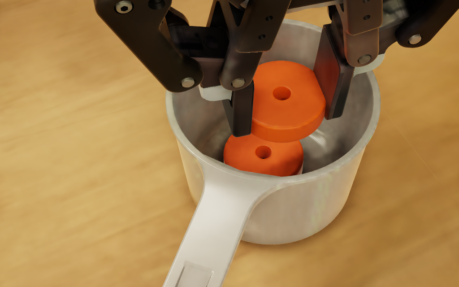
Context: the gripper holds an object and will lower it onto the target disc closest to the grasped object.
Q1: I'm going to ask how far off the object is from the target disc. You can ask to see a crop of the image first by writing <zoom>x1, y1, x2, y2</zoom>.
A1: <zoom>180, 60, 380, 260</zoom>
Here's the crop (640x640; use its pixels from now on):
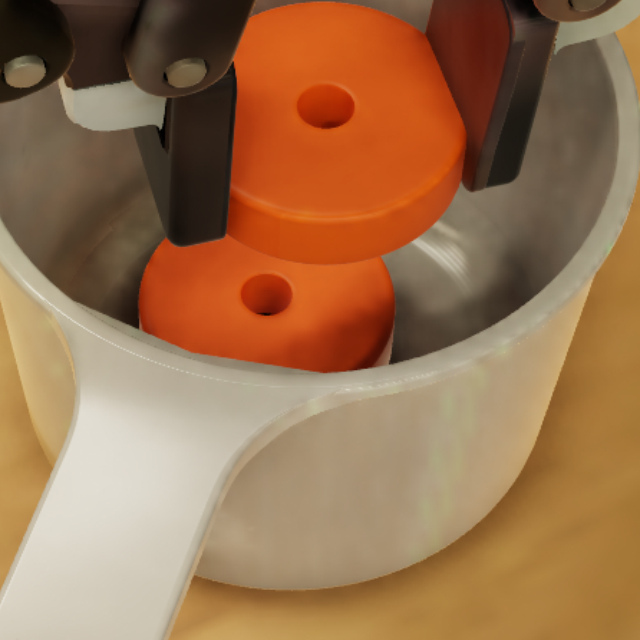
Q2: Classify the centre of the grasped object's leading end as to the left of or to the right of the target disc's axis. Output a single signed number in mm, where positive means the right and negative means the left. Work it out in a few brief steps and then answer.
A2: Lower end at (322, 154), target disc at (267, 297)
Gap along the axis ≈ 33.0 mm
Pushed straight on, it lands at (314, 301)
Its miss has a component of 47.4 px to the right
Scale that way ≈ 7.09 px/mm
Offset = 47.4 / 7.09 = 6.7 mm
Answer: 6.7
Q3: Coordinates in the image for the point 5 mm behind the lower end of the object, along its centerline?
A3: (324, 130)
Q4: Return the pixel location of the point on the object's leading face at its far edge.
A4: (326, 47)
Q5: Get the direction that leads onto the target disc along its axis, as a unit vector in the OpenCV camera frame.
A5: [0.02, 0.59, 0.81]
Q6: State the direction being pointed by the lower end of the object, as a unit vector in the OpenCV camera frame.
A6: [0.01, 0.59, 0.81]
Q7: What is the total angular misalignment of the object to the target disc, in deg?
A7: 1
